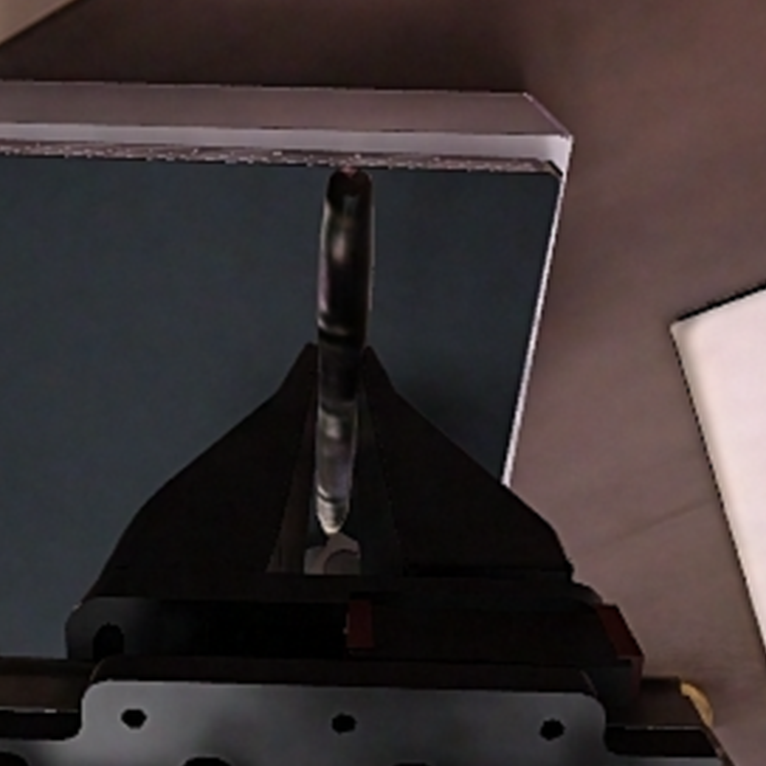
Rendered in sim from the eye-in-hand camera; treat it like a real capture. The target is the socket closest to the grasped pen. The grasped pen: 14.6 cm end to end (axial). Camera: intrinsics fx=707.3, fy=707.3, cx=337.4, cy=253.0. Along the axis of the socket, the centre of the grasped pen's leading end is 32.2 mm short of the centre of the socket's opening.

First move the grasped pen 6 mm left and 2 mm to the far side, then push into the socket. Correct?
Not yet. That move goes the wrong way. Tilt the grasped pen's back end 4.8° to the far side, pivoting on its leading end. Shift the grasped pen 6 mm right and 2 mm to the far side. Then push it straight in.
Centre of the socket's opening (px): [345, 571]
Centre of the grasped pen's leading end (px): [331, 530]
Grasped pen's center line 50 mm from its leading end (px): [335, 454]
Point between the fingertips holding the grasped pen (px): [338, 400]
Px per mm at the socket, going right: 2.9
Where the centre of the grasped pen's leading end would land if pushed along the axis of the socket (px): [329, 575]
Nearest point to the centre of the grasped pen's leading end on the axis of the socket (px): [349, 526]
